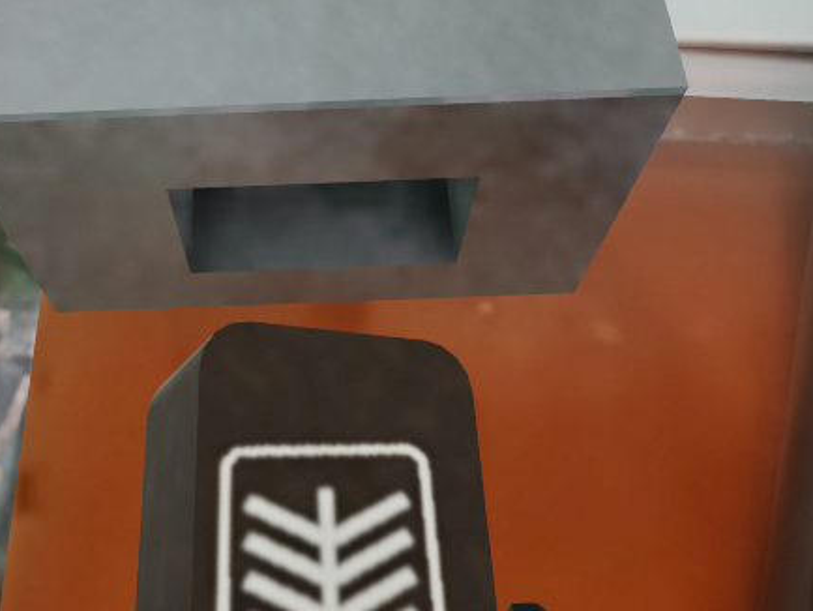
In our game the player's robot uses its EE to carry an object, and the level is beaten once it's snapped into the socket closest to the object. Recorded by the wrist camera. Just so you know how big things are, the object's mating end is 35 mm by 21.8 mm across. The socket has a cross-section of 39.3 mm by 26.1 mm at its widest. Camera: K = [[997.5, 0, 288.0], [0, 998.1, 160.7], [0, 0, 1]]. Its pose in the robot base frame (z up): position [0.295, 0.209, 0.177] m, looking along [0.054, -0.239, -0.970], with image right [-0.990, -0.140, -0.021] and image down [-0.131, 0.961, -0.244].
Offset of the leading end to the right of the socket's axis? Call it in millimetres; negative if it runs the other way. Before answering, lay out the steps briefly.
Leading end at (304, 358), socket at (323, 229)
Gap along the axis ≈ 18.2 mm
Pushed straight in, it lands at (299, 229)
Its miss has a component of 23.6 px left
Scale that way ≈ 7.33 px/mm
Offset = 23.6 / 7.33 = 3.2 mm
So: -3.2

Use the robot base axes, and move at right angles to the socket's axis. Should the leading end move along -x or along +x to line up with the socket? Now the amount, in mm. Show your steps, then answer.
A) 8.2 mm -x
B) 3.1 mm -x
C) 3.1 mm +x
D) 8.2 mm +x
Move right ≈ 3.2 mm, along [-0.98, -0.18, 0.01]
Move to the far side ≈ 0.1 mm, along [-0.06, 0.27, -0.96]
x: 3.2 × -0.98 + 0.1 × -0.06 = -3.1 mm
So: B

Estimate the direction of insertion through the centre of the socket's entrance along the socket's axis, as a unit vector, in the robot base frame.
[0.17, -0.95, -0.28]

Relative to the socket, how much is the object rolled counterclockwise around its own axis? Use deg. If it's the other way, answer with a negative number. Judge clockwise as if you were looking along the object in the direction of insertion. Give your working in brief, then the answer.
Across its leading end, its midline runs from (189, 347) to (410, 368)
Matched to the socket, that would run from (184, 363) to (424, 353)
So it's rolled about 24° clockwise
So: -24

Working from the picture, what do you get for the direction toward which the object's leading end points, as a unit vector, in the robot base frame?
[0.17, -0.95, -0.25]

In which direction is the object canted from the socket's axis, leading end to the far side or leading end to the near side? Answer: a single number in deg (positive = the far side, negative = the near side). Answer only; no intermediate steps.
-1

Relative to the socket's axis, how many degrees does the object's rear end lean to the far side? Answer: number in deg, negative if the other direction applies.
1

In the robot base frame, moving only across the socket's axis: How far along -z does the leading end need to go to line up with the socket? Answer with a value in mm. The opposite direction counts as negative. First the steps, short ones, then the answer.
Move right ≈ 3.2 mm, along [-0.98, -0.18, 0.01]
Move to the far side ≈ 0.1 mm, along [-0.06, 0.27, -0.96]
z: 3.2 × 0.01 + 0.1 × -0.96 = -0.1 mm
So: 0.1

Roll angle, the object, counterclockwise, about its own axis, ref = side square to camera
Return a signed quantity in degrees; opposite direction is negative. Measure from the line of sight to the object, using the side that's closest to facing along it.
-24

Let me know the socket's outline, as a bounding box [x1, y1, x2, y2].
[166, 176, 480, 273]

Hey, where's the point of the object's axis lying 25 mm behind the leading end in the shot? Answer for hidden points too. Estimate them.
(312, 569)

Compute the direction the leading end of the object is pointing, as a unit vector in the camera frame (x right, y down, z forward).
[-0.03, -0.88, 0.48]

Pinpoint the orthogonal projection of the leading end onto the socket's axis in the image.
(329, 357)
